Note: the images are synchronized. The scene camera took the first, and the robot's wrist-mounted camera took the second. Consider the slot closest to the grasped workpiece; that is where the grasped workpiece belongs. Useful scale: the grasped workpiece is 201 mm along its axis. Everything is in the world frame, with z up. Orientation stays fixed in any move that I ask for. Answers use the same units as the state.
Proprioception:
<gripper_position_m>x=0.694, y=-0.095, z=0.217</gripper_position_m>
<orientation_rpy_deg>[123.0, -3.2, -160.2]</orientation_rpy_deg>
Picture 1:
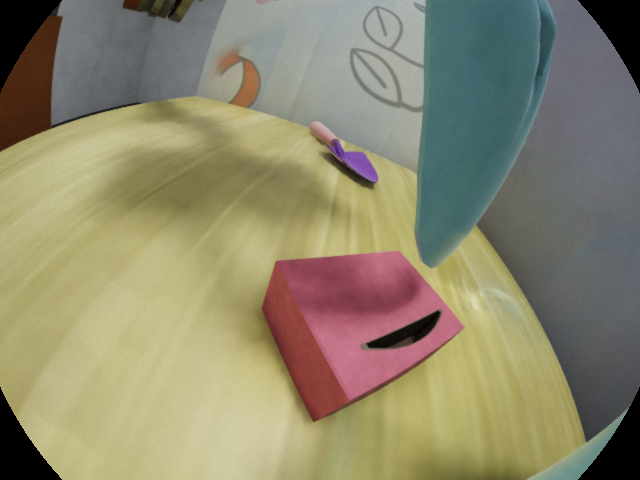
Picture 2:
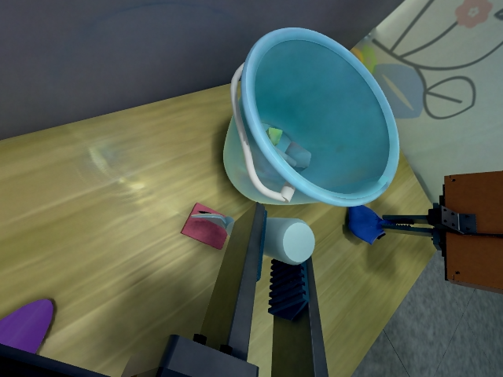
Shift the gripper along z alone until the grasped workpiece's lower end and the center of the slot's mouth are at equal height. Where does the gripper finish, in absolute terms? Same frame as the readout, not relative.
x=0.694, y=-0.095, z=0.197
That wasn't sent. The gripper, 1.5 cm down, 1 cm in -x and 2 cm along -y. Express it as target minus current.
x=-0.010, y=-0.020, z=-0.015
